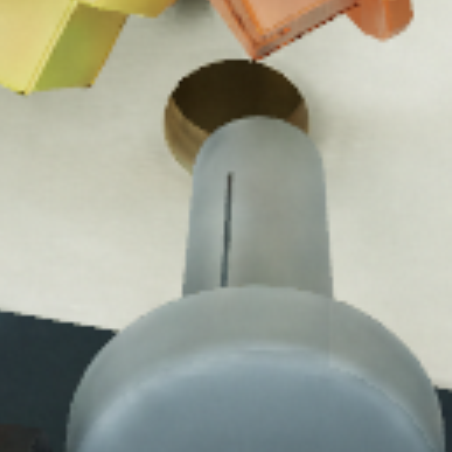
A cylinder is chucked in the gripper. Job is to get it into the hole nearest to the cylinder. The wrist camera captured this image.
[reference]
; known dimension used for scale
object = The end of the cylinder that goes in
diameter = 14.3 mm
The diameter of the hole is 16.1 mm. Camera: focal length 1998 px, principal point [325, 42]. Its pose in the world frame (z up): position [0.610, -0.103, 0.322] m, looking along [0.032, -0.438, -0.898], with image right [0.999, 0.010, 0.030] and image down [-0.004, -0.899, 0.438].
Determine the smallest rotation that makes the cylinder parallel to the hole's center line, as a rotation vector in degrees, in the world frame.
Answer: [-1, 0, 0]

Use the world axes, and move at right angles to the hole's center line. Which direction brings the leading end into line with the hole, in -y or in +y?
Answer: +y

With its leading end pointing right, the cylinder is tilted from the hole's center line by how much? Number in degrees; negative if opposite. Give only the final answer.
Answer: 0

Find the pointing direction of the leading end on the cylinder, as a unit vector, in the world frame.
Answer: [0.01, 0.02, -1.00]

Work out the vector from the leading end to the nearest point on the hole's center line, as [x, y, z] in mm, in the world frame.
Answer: [-2.5, 1.6, 0.0]

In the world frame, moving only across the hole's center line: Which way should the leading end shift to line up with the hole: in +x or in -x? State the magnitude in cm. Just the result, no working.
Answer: -x, 0.25 cm

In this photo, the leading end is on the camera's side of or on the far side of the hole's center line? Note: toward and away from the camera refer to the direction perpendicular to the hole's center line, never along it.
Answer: Far side

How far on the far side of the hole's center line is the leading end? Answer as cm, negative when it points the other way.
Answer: 0.16

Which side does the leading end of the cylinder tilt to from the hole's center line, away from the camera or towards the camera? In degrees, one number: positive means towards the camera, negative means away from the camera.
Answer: 1
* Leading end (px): [259, 171]
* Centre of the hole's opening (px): [236, 124]
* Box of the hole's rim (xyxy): [163, 59, 309, 188]
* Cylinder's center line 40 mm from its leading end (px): [256, 402]
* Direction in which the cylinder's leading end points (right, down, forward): [-0.02, -0.46, 0.89]
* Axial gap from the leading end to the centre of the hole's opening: 0.77 cm
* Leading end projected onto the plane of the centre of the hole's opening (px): [259, 137]
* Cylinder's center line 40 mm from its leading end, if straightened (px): [259, 393]
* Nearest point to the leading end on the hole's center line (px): [235, 158]
